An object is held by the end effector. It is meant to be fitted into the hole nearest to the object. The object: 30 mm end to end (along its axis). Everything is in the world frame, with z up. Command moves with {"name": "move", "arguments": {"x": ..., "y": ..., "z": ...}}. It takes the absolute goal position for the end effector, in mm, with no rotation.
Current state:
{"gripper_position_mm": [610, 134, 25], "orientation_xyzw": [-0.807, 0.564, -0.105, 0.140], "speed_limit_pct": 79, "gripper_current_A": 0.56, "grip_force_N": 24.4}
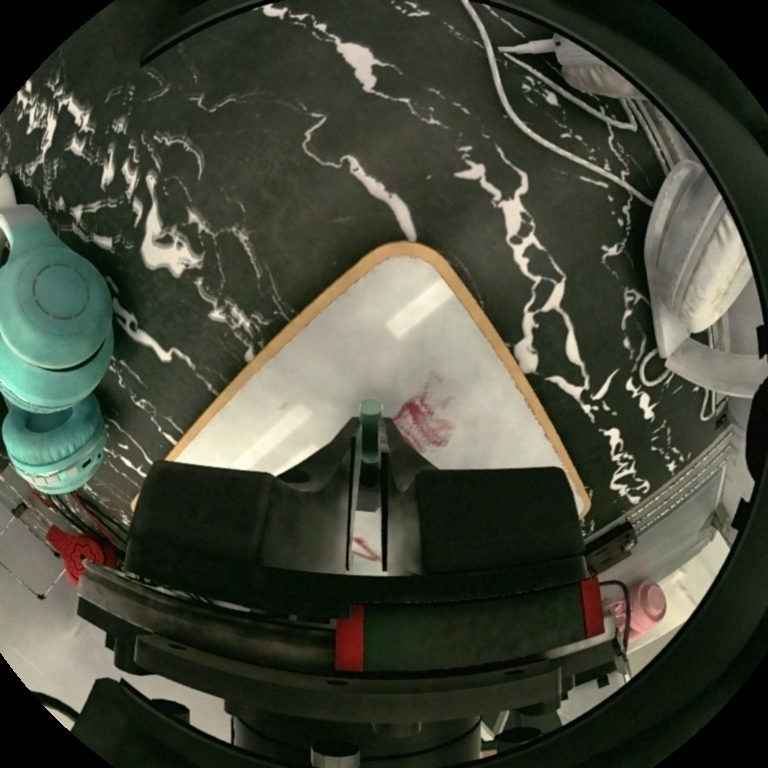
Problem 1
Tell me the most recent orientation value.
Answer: [-0.807, 0.564, -0.105, 0.140]
